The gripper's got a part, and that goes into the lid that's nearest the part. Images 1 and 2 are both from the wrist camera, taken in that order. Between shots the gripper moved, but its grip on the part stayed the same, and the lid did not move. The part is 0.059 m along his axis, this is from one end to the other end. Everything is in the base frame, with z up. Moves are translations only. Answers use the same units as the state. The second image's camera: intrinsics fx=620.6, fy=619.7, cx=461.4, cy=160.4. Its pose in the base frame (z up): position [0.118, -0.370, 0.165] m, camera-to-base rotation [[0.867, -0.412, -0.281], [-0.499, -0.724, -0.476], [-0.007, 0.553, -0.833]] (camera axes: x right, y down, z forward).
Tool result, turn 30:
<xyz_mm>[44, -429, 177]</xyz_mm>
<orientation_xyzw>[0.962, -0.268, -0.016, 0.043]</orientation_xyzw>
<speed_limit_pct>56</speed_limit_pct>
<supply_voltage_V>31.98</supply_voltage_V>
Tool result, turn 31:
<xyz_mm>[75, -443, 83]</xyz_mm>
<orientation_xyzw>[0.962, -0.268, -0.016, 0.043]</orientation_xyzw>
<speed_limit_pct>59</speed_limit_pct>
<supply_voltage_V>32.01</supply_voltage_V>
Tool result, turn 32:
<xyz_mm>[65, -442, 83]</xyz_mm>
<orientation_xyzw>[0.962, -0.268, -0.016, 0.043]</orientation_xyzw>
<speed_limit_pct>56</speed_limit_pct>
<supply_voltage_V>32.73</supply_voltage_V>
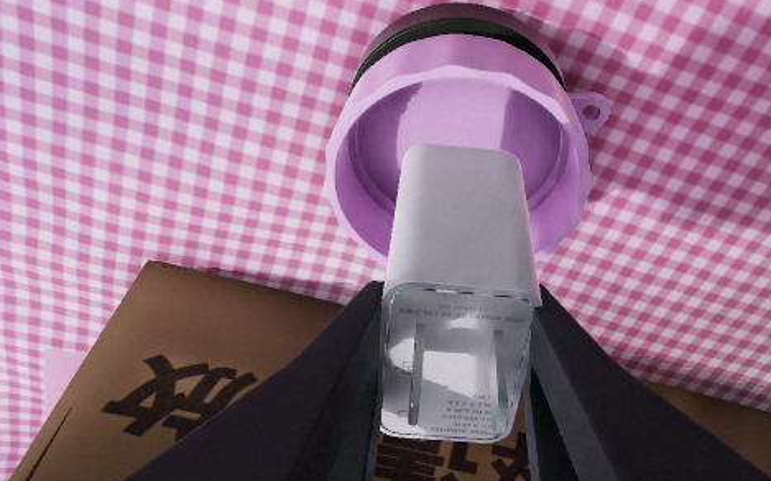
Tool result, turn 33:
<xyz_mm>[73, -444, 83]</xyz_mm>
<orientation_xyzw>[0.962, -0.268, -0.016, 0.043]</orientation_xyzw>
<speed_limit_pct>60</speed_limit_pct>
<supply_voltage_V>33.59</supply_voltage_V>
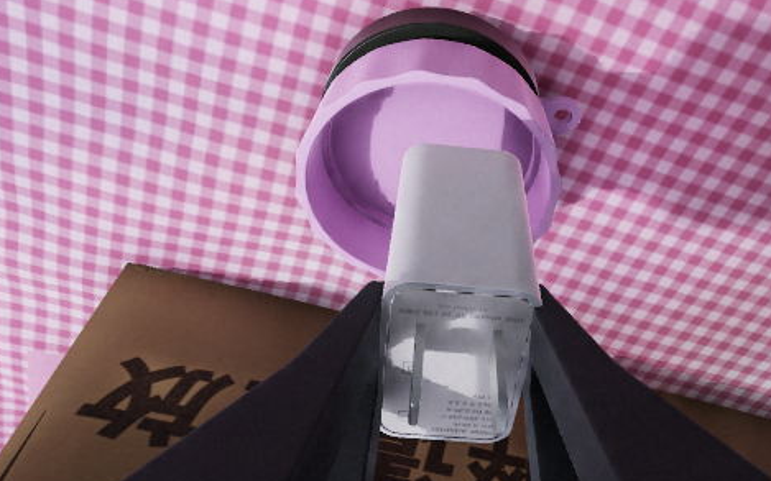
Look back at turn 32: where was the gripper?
[65, -442, 83]
